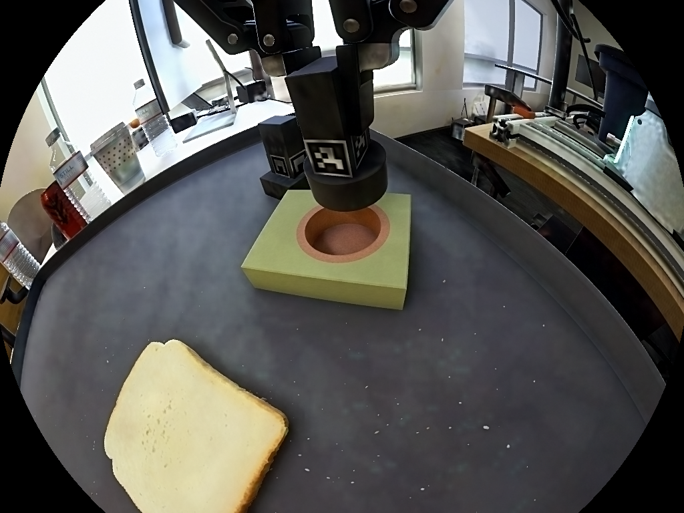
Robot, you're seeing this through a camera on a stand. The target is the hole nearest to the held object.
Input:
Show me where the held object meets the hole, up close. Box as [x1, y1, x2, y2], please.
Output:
[180, 0, 480, 300]
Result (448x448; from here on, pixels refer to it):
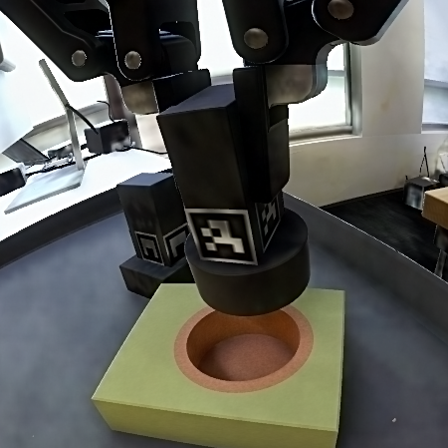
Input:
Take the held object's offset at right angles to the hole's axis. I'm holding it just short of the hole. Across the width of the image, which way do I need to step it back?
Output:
To the left.
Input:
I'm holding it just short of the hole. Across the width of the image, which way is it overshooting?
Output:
To the right.
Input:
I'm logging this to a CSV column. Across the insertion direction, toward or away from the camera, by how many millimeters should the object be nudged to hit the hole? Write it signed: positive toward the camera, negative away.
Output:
10
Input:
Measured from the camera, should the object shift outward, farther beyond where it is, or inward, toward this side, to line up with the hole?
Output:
Inward
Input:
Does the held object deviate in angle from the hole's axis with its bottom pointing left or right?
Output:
Right
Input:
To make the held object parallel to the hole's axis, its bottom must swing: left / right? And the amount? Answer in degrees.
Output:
Left, 4°
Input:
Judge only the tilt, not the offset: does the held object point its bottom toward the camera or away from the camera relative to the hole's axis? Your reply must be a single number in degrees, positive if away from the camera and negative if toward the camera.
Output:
8
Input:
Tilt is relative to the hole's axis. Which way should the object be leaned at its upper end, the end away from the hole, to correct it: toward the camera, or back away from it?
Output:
Back away from it
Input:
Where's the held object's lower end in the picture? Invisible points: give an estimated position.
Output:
[253, 275]
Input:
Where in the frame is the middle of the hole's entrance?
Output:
[242, 337]
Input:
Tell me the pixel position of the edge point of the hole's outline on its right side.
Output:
[299, 330]
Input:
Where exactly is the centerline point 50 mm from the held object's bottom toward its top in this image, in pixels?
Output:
[227, 148]
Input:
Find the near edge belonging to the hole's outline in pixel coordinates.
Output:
[246, 380]
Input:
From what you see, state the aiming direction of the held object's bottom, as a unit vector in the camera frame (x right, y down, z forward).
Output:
[0.17, 0.52, 0.84]
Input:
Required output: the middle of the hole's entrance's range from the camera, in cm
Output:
13.9 cm
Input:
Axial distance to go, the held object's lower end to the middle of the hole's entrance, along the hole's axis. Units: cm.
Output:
2.1 cm
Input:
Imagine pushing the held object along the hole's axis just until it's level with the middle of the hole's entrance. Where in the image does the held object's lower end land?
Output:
[258, 319]
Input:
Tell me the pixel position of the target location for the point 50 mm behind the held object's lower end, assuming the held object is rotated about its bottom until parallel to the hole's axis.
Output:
[237, 140]
